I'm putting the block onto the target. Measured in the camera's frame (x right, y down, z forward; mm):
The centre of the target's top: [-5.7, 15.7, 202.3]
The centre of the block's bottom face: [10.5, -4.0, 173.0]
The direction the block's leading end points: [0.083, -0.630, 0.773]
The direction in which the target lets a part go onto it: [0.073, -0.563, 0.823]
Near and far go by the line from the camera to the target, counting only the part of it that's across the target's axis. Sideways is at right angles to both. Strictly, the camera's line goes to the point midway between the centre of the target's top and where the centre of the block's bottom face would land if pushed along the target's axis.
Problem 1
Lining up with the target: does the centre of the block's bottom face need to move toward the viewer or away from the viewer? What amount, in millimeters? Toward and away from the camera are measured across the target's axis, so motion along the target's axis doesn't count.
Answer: away, 34.1 mm
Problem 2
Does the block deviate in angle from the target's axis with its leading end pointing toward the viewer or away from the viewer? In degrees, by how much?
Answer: toward, 4.8°
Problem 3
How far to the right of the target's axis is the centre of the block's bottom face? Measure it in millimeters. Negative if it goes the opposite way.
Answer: +14.4
